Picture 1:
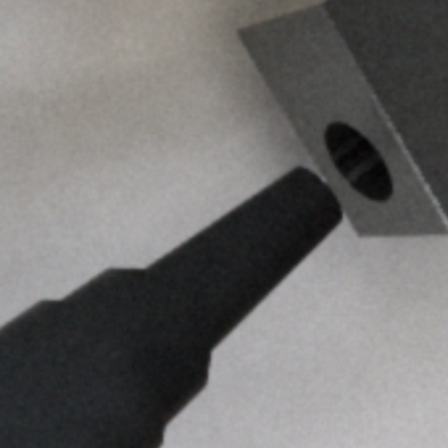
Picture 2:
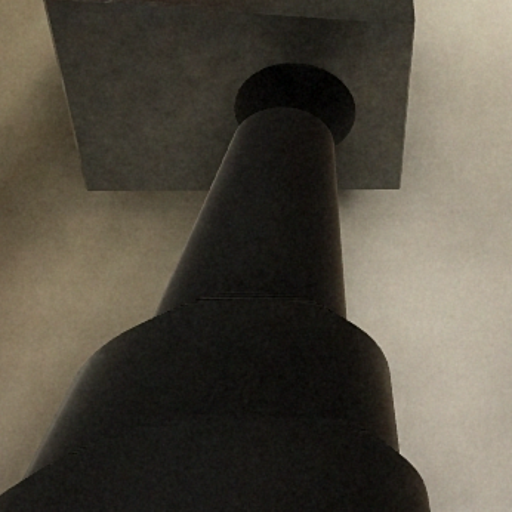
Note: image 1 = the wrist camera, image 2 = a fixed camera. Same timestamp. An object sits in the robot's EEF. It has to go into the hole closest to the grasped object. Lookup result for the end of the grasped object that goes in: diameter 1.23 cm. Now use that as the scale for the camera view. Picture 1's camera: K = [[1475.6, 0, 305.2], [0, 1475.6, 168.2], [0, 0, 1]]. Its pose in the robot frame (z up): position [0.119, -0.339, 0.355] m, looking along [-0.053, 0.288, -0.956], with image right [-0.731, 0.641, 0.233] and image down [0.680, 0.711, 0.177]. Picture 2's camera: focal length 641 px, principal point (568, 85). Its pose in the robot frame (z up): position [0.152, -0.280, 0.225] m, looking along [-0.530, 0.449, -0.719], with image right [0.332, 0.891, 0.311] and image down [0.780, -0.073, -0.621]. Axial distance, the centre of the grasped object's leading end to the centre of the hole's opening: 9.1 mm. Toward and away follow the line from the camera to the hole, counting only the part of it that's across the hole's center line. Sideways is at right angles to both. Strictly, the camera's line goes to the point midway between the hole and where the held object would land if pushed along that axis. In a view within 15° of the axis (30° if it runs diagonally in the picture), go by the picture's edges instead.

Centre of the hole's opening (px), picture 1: (358, 162)
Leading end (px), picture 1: (316, 195)
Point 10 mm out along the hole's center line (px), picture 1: (307, 201)
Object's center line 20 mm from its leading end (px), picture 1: (209, 282)
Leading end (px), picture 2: (284, 145)
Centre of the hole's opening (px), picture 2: (296, 111)
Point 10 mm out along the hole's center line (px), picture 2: (286, 163)
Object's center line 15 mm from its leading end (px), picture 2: (267, 247)
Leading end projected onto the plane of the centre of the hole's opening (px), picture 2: (294, 99)
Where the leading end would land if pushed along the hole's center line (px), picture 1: (363, 159)
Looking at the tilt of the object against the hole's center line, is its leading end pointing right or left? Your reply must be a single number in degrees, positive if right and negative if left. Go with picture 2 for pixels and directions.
-1
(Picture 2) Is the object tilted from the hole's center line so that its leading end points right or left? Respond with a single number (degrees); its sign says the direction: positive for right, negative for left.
-1
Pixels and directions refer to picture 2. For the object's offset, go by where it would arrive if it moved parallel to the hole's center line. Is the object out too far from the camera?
No
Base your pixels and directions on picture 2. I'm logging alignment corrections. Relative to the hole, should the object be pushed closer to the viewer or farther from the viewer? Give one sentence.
It should be pushed farther from the viewer.
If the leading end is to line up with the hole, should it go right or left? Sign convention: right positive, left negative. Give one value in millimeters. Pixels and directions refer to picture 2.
0.6
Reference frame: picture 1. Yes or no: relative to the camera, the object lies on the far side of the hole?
No
